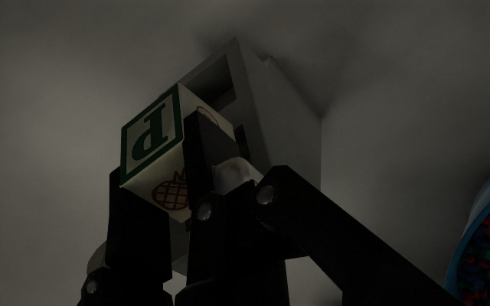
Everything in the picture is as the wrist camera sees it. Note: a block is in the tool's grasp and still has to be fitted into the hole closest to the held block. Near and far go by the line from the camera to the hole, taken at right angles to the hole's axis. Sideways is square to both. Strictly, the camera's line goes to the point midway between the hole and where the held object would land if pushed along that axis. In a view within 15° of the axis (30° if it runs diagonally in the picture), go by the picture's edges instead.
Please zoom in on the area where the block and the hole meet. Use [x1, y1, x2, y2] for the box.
[130, 70, 340, 280]
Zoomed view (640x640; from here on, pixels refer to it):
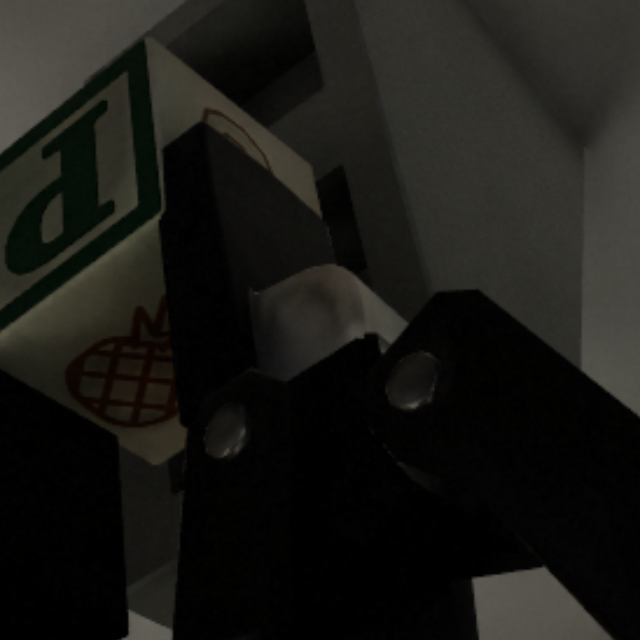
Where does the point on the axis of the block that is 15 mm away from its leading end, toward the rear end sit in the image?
(151, 254)
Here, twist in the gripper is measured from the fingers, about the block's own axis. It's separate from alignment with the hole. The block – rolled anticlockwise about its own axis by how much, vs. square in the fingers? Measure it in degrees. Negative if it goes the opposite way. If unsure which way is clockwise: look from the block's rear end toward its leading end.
0.0
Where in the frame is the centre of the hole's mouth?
(259, 324)
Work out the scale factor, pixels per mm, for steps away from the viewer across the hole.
4.9
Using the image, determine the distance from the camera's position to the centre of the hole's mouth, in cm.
19.1 cm
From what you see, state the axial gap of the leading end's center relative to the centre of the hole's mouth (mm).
6.1
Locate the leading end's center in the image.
(239, 314)
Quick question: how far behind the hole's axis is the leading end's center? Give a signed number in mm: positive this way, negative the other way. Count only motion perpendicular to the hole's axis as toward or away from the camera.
-3.3
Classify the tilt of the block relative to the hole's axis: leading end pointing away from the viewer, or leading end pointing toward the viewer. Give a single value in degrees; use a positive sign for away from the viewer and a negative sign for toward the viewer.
-0.7
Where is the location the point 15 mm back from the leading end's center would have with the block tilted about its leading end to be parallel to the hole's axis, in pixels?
(153, 253)
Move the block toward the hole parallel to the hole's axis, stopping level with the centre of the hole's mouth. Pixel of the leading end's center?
(271, 336)
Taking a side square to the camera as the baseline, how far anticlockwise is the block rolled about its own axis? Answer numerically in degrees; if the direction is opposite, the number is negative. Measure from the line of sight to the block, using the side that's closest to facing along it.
-32.9
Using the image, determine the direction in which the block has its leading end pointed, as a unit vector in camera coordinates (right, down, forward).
[0.62, 0.48, 0.62]
